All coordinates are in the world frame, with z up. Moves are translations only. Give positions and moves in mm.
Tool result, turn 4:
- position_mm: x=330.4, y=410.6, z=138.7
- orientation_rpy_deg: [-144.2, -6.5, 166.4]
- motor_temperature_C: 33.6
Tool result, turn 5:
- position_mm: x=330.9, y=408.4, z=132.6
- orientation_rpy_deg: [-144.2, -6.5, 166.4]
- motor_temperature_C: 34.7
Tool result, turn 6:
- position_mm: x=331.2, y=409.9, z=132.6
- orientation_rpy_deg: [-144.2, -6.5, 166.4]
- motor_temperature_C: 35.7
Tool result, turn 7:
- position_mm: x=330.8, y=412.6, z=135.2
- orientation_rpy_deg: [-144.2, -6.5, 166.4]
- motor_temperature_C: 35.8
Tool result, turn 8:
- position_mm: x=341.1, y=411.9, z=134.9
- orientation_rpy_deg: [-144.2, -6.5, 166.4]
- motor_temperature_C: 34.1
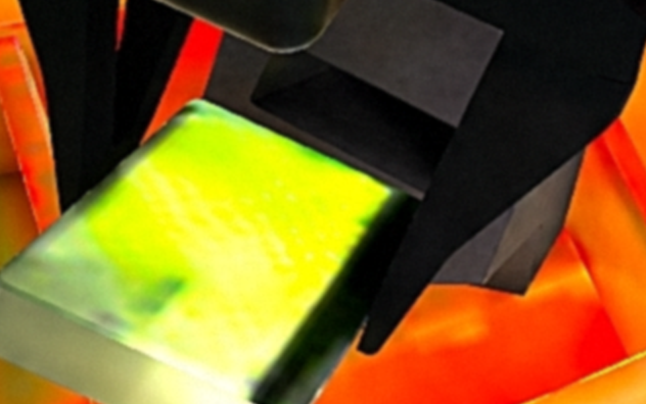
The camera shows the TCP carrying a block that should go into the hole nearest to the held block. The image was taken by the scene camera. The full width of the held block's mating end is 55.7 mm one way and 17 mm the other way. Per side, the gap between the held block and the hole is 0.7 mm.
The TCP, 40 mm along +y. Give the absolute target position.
x=341.1, y=451.9, z=134.9
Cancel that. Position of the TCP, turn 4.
x=330.4, y=410.6, z=138.7
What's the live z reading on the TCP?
134.9 mm
